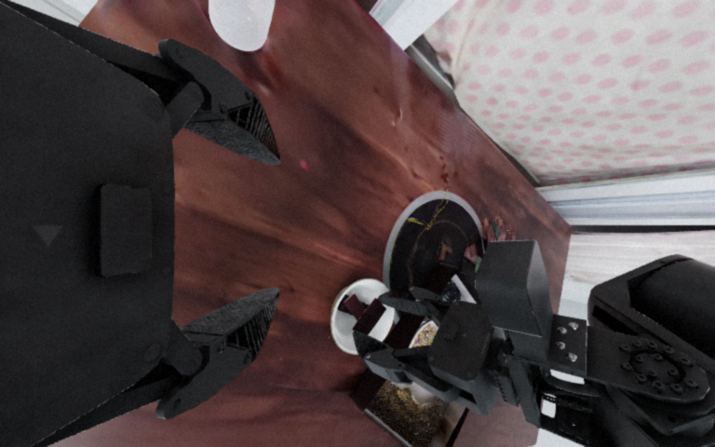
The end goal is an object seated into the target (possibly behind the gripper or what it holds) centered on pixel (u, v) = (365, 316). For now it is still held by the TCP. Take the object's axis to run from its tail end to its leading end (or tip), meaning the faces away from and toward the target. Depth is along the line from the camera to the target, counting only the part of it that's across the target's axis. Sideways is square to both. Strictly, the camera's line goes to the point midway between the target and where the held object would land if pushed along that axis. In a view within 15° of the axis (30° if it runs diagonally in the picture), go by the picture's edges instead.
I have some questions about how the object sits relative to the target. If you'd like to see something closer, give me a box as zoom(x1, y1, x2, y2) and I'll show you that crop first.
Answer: zoom(280, 230, 430, 380)
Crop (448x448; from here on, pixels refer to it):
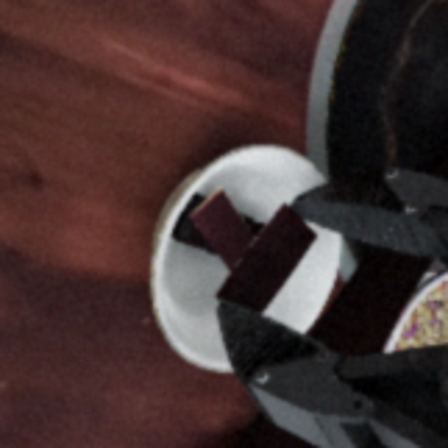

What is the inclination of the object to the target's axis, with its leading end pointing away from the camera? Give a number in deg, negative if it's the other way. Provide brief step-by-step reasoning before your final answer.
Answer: Leading end at [266, 264]
10 mm back along its center line: [275, 262]
If it were straight, that would be at [278, 271]
The difference has a component of 5.9 px closer to the camera
At about 1.67 px/mm, that's 5.9 / 1.67 = 3.5 mm
Its tail end leans asin(3.5 / 10) = 20° that way, so its leading end points farther from the camera
Answer: 20

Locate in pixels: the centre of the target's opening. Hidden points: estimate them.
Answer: [253, 257]

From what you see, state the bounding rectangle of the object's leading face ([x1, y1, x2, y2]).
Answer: [211, 202, 317, 334]

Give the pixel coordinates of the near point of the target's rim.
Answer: [179, 210]

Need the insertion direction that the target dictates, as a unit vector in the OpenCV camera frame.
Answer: [-0.51, 0.00, 0.86]

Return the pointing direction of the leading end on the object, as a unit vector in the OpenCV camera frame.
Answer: [-0.36, 0.45, 0.82]

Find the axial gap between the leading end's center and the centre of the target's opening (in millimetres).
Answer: 10.5

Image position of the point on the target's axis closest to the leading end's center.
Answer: [265, 264]

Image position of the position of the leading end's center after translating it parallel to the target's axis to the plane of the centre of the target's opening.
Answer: [255, 257]
